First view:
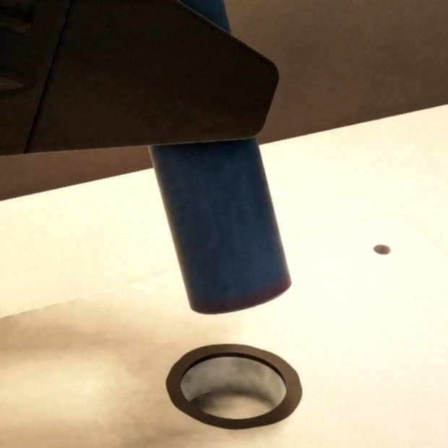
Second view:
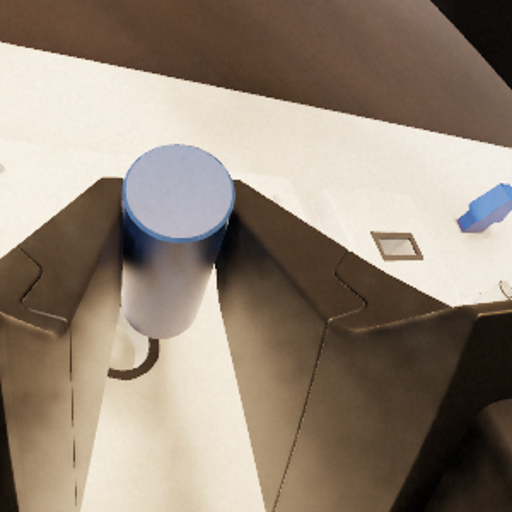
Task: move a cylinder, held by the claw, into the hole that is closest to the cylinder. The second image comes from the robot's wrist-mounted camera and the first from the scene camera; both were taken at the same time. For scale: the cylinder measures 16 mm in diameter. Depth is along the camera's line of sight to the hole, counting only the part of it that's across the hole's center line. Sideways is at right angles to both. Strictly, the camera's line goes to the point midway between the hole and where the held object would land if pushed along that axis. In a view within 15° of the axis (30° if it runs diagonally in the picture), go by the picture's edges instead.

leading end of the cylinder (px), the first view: x=241, y=297
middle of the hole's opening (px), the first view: x=233, y=384
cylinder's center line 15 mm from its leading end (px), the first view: x=218, y=203
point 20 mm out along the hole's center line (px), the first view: x=241, y=282
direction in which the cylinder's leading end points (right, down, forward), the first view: [0.23, 0.94, 0.25]
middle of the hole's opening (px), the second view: x=117, y=335
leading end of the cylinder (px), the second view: x=160, y=303
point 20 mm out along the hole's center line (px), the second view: x=157, y=297
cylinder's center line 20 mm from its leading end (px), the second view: x=166, y=267
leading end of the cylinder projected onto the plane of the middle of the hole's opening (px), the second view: x=123, y=338
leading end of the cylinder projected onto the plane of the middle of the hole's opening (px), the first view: x=234, y=390

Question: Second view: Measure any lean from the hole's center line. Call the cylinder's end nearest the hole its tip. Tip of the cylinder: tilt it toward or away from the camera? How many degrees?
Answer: Toward, 24°

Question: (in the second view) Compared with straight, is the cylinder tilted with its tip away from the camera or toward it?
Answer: It's tilted with its tip away from the camera.

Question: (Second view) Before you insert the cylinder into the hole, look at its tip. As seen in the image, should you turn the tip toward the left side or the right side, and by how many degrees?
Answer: The left side, 11 degrees
